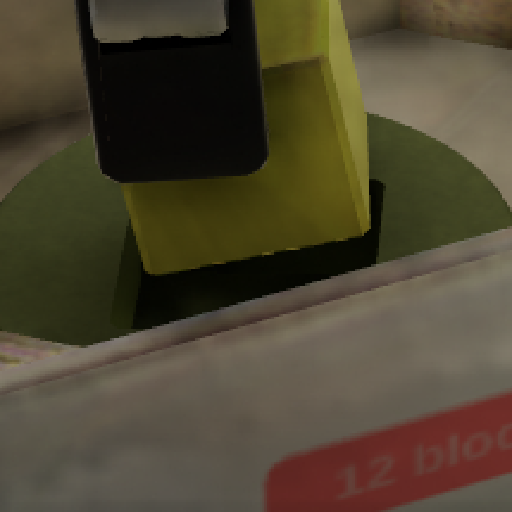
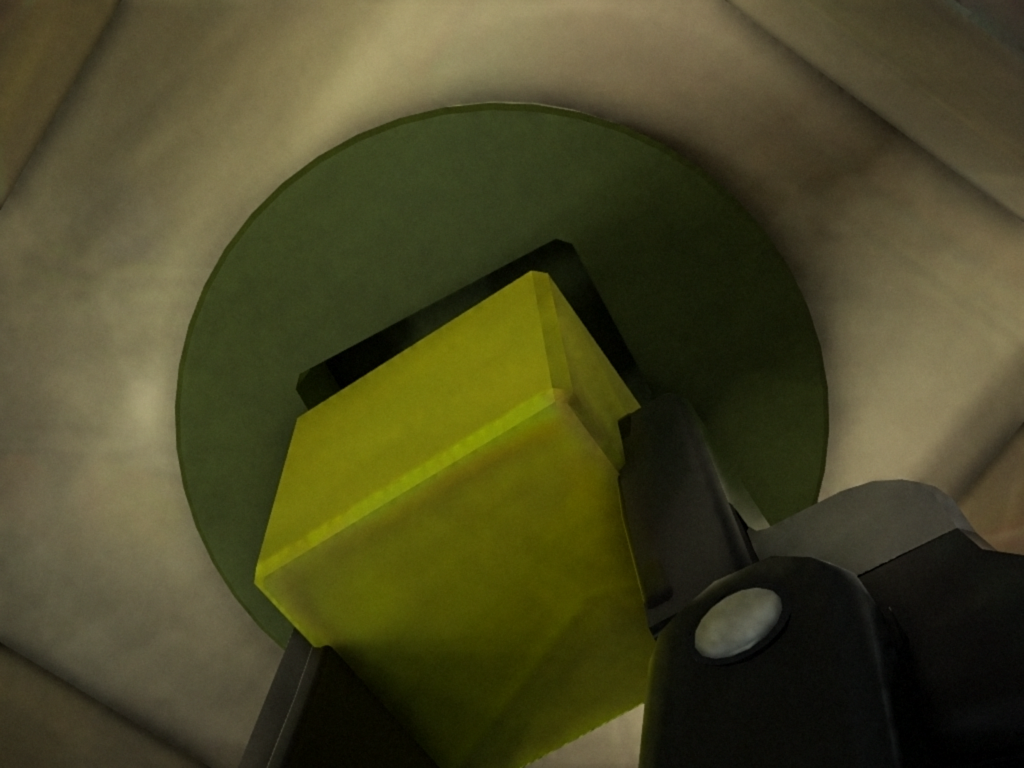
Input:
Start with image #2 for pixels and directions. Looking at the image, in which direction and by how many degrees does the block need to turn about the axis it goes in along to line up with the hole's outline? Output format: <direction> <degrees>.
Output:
clockwise 5.4
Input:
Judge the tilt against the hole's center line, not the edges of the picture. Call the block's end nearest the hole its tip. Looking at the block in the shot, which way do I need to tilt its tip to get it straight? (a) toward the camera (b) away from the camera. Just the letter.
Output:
b
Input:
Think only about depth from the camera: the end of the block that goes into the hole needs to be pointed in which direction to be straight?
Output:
Away from the camera
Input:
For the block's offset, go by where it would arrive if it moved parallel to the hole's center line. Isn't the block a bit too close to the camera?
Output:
Yes
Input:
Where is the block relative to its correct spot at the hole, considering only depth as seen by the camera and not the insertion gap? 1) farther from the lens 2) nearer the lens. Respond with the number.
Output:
2
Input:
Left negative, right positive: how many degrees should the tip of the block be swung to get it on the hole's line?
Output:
3.7°
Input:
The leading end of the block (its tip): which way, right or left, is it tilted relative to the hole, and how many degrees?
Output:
Left, 3.7°
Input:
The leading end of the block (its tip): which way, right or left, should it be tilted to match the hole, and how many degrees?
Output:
Right, 3.7°
